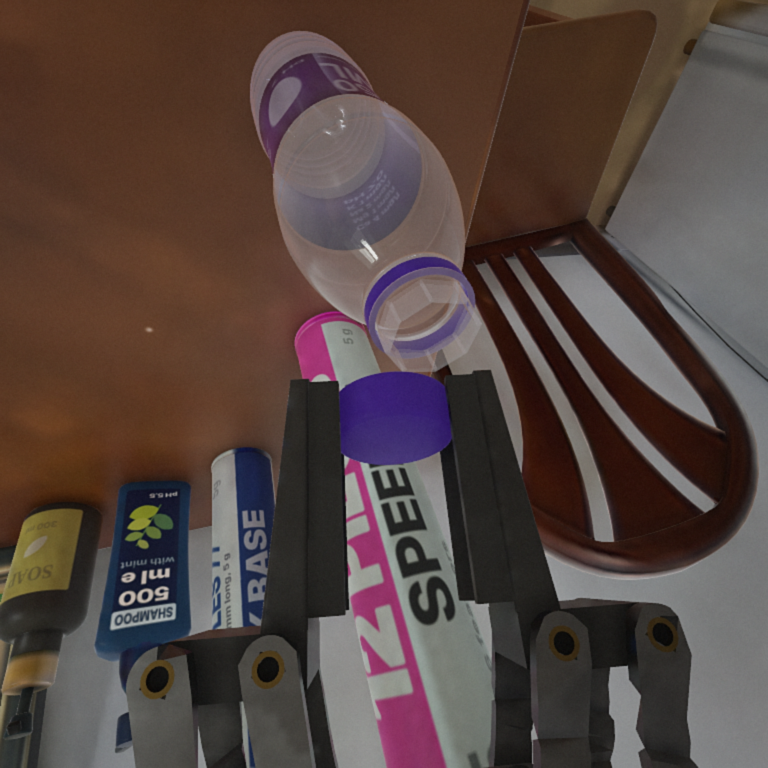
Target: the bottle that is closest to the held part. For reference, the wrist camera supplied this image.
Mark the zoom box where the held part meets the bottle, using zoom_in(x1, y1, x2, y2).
zoom_in(190, 240, 460, 510)
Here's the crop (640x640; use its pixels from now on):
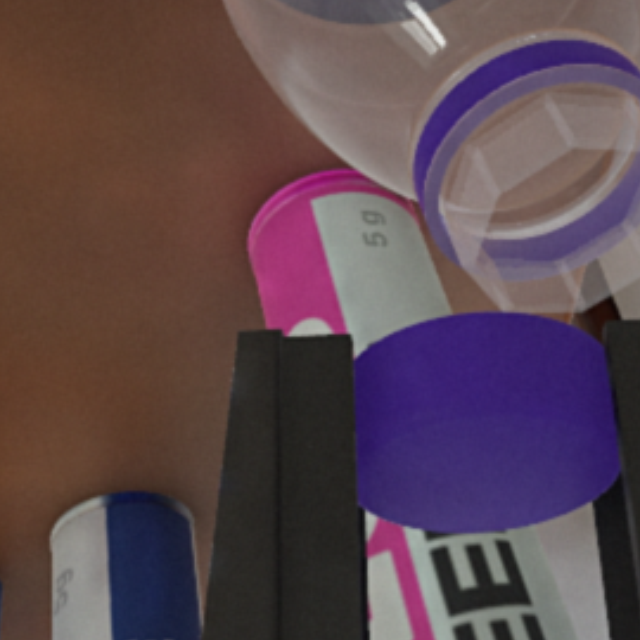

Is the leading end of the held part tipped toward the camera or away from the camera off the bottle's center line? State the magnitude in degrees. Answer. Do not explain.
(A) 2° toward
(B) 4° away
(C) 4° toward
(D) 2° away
C

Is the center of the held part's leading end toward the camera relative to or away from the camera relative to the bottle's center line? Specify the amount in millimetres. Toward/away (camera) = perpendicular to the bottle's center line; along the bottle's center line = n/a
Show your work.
Leading end at (476, 390), bottle at (578, 232)
Gap along the axis ≈ 6.3 mm
Pushed straight on, it lands at (462, 351)
Its miss has a component of 60.9 px away from the camera
Scale that way ≈ 5.56 px/mm
Offset = 60.9 / 5.56 = 11.0 mm
So: away, 11.0 mm

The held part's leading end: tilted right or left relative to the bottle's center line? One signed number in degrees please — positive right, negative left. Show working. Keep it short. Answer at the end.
Leading end at (476, 390)
10 mm back along its center line: (484, 465)
If it were straight, that would be at (502, 456)
The difference has a component of 20.7 px left
At about 8.84 px/mm, that's 20.7 / 8.84 = 2.3 mm
Its tail end leans asin(2.3 / 10) = 13° that way, so its leading end points right
So: 13

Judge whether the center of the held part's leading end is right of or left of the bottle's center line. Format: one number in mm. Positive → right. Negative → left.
-18.1

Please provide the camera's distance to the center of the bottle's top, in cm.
11.6 cm

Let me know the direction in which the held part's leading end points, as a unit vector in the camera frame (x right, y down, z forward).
[-0.07, -0.83, 0.55]

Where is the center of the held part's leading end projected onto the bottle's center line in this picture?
(598, 269)
